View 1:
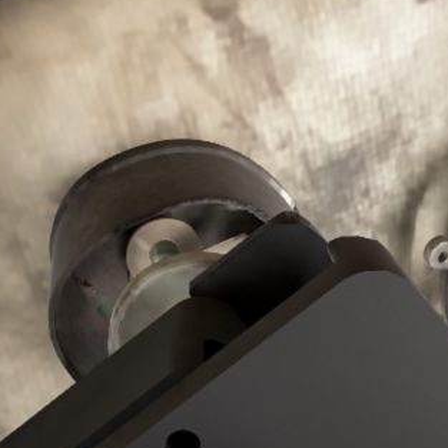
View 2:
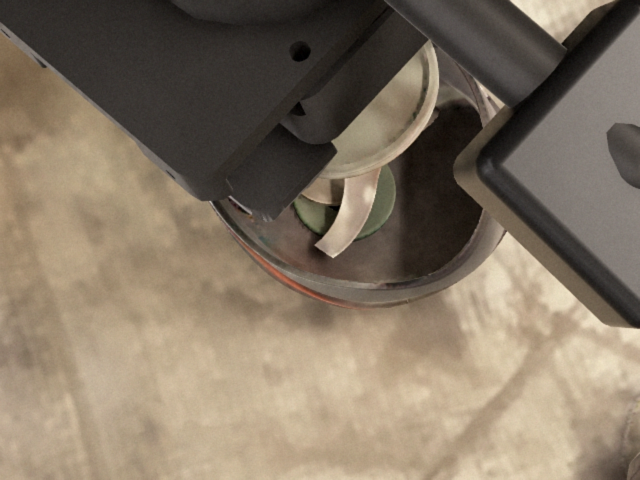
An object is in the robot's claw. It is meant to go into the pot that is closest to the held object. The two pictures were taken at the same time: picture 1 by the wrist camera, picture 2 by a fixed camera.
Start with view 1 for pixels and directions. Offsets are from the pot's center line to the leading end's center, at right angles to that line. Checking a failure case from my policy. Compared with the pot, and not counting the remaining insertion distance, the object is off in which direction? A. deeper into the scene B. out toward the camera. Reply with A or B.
B
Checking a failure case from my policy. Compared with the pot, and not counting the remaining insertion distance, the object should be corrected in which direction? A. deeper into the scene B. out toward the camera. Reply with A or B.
A
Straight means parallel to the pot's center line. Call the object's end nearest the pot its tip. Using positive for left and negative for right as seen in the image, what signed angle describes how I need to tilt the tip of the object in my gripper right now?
9°
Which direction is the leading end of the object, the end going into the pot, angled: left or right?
right
